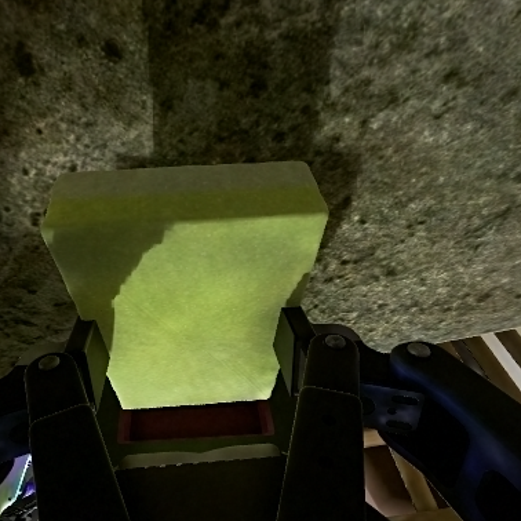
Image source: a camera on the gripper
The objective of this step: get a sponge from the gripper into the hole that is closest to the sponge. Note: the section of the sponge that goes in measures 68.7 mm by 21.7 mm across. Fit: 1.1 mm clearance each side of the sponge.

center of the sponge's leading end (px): (195, 383)
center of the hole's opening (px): (195, 414)
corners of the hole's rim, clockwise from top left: (127, 395), (260, 389), (269, 433), (122, 441)
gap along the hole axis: 22.2 mm
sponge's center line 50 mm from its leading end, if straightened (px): (194, 313)
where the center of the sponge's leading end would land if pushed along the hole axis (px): (195, 407)
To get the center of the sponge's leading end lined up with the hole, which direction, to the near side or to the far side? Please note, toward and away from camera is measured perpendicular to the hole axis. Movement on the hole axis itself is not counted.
near side
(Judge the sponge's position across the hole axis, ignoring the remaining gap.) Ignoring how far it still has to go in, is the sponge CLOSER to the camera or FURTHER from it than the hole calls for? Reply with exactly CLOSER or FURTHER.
FURTHER
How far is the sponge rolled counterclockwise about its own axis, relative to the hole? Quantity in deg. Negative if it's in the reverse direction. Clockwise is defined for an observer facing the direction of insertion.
0.9
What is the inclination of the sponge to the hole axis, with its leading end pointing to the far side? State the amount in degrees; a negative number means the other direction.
8.3
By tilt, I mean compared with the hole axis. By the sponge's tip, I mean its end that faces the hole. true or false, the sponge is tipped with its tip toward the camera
false
